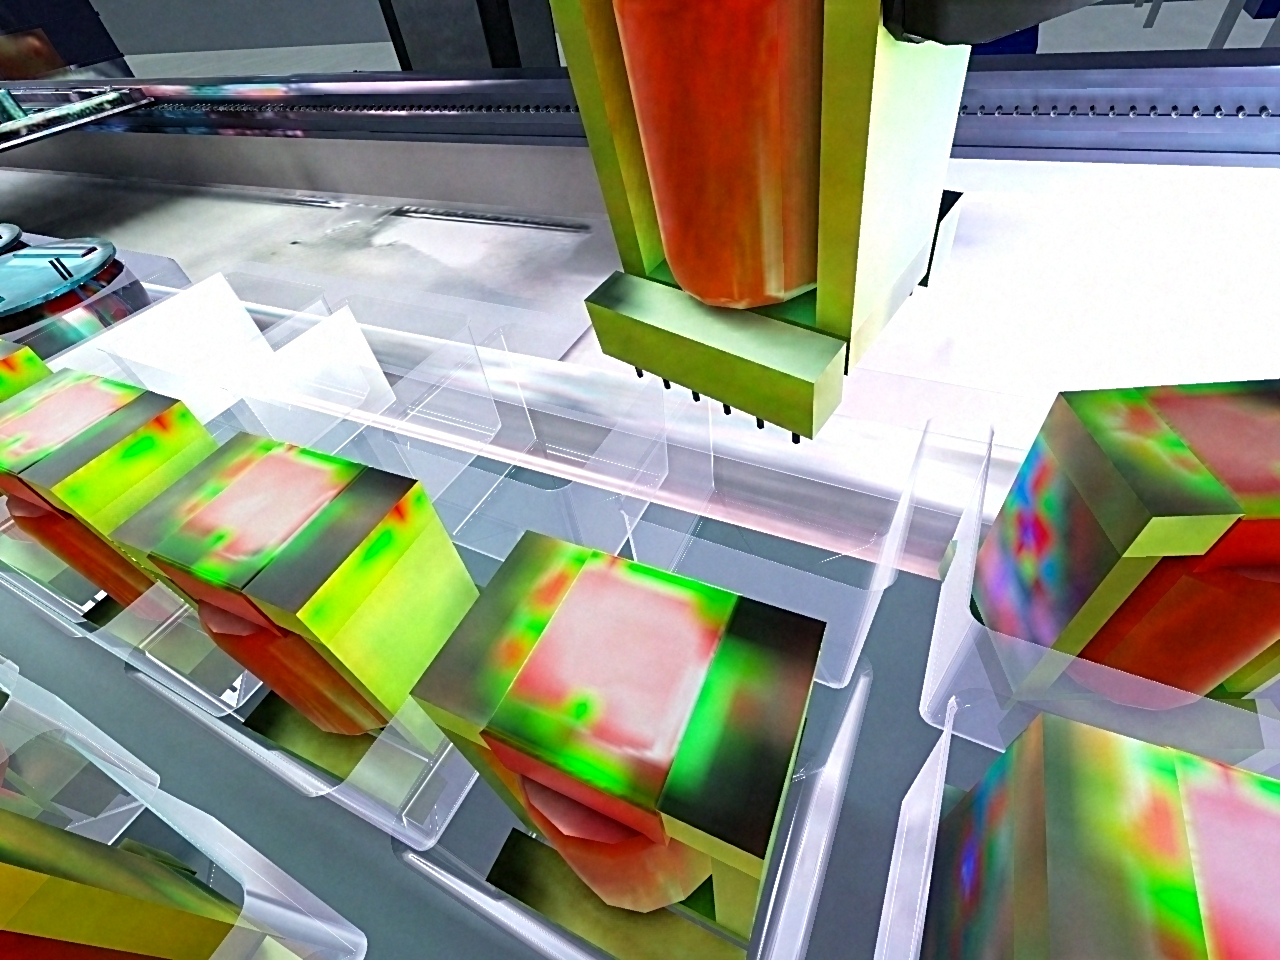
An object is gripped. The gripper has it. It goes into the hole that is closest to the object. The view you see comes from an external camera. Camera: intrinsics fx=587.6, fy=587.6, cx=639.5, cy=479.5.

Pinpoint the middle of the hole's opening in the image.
(780, 453)
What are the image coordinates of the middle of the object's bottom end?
(773, 335)
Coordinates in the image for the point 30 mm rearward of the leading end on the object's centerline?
(762, 107)
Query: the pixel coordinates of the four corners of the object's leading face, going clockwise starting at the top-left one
(754, 253), (913, 293), (797, 445), (636, 376)
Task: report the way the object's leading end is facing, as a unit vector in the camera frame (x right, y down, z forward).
[0.22, 0.58, 0.79]
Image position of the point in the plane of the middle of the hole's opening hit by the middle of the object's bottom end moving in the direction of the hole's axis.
(767, 433)
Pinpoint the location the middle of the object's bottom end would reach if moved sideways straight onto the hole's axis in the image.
(788, 354)
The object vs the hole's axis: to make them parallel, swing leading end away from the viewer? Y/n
no
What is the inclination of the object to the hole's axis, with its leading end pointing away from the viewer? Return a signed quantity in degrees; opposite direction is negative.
+9
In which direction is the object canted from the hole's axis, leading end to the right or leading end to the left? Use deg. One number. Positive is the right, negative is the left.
+5
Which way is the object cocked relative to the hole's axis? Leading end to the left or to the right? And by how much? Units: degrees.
right, 5 degrees
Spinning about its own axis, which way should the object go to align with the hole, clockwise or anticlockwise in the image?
It should go anticlockwise.
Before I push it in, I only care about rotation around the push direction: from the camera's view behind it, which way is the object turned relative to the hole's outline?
Clockwise
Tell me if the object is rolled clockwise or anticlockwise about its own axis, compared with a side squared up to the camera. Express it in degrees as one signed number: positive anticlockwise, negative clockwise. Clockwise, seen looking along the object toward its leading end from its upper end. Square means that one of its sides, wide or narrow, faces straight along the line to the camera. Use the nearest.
-33
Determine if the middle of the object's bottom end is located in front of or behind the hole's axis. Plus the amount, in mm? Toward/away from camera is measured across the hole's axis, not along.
behind, 5 mm
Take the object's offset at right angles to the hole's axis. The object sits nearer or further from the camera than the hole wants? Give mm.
Further, 5 mm.
